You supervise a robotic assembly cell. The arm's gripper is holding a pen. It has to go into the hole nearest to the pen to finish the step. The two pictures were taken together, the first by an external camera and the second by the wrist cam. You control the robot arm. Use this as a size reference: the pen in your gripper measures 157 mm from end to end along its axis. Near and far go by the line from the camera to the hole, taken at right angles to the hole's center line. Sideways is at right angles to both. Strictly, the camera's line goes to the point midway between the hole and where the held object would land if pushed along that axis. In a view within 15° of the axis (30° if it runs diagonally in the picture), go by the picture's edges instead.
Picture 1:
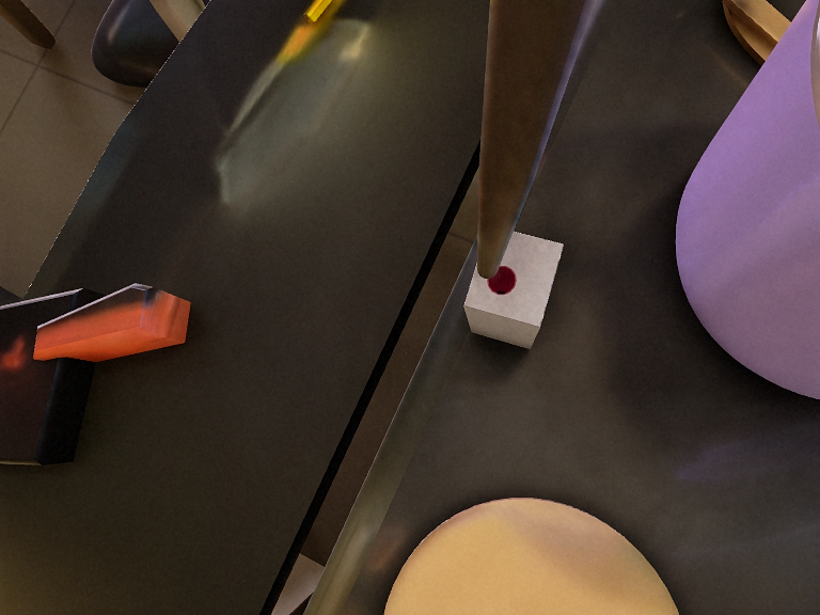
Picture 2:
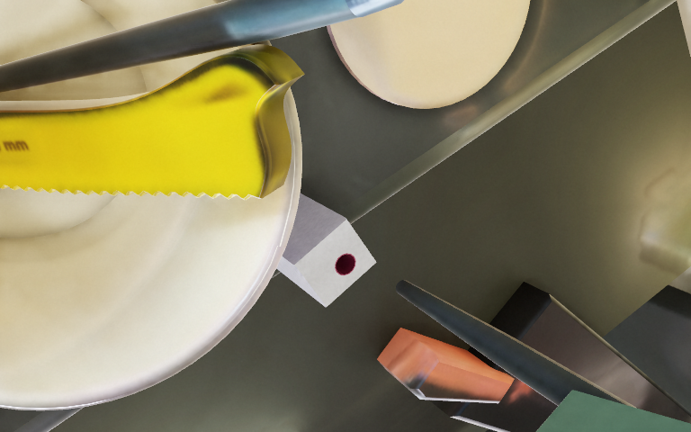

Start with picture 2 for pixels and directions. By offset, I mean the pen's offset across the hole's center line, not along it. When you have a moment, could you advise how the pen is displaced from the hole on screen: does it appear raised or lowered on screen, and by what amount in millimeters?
Raised, 3.1 mm
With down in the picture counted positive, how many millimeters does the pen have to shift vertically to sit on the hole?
3.1 mm
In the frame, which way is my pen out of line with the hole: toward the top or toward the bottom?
top
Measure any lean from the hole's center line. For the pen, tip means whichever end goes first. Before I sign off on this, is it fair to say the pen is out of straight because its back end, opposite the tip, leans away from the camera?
No
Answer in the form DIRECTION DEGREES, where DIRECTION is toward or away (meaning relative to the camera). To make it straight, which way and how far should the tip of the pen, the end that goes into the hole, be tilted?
toward 3.7
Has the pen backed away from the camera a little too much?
Yes
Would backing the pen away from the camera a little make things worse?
Yes
